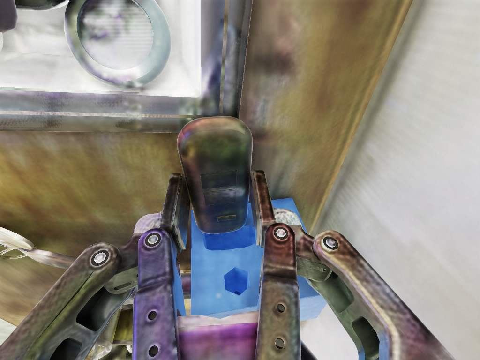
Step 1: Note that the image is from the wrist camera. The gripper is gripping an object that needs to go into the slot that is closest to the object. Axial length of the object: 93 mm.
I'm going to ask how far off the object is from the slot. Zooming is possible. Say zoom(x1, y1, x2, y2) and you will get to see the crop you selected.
zoom(130, 60, 380, 310)
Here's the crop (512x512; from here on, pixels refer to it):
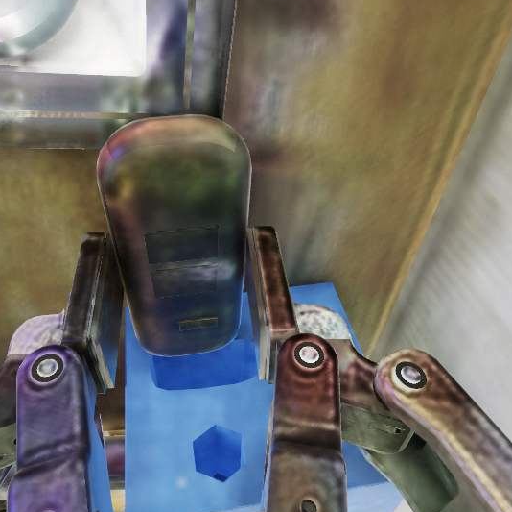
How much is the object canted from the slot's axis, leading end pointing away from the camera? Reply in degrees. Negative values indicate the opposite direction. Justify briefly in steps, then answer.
If it were straight, the object would be seen about 36° from end-on
It's seen about 29° from end-on
Its tail end leans 36 - 29 = 7° nearer to the camera, so its leading end points further from the camera
So: 7
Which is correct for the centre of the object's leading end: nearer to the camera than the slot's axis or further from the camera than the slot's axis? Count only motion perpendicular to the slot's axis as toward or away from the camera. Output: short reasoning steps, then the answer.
Leading end at [189, 344], slot at [206, 364]
Gap along the axis ≈ 3.1 mm
Pushed straight in, it lands at [190, 349]
Its miss has a component of 16.9 px further from the camera
Scale that way ≈ 2.36 px/mm
Offset = 16.9 / 2.36 = 7.2 mm
So: Further
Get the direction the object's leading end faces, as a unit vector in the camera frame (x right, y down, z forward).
[-0.01, 0.66, 0.75]
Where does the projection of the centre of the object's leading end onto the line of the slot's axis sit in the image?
[206, 359]
